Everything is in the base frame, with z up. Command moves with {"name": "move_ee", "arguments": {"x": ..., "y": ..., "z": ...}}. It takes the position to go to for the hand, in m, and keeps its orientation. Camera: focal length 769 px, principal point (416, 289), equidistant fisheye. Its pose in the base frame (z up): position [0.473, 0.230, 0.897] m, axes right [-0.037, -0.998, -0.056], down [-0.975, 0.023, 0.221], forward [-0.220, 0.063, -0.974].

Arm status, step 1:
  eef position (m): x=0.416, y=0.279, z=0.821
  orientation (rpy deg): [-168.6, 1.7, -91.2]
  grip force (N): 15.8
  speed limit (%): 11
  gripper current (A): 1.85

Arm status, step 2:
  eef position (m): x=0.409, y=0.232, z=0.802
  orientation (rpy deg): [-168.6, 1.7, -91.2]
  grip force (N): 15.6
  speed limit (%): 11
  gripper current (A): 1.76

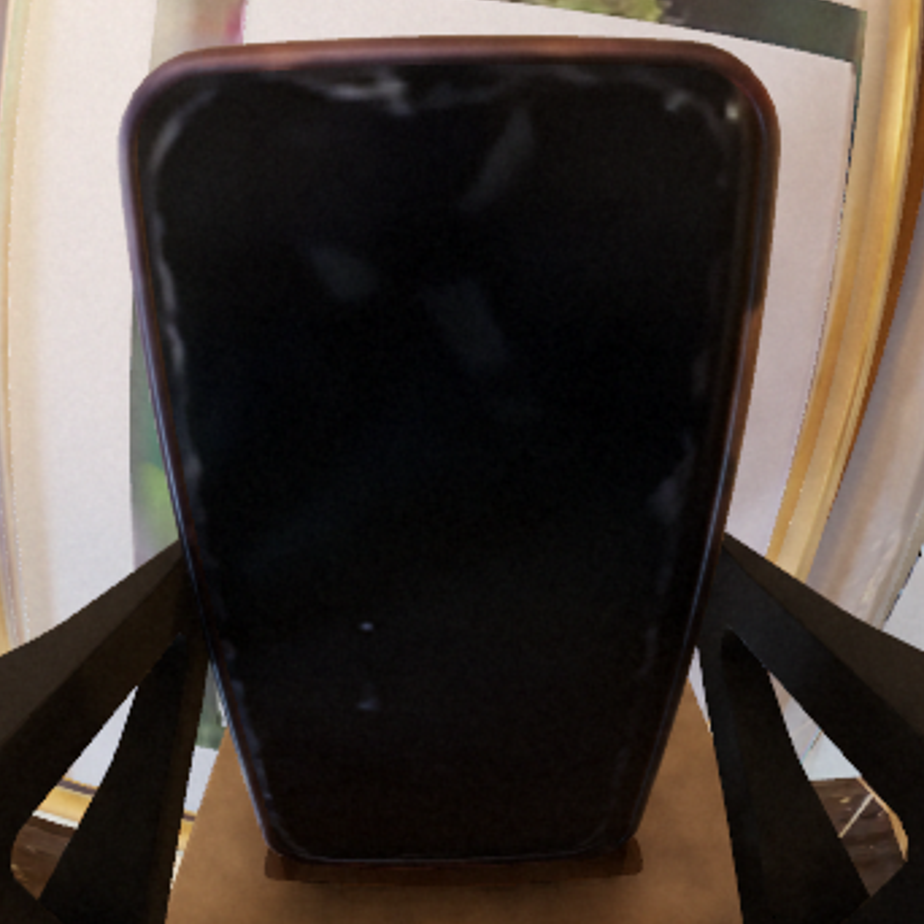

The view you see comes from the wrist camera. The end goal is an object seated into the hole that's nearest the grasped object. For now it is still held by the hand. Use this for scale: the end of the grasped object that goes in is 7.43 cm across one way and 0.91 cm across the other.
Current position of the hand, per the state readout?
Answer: x=0.409, y=0.232, z=0.802
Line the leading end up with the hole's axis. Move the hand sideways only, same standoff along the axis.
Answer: {"name": "move_ee", "arguments": {"x": 0.409, "y": 0.232, "z": 0.804}}
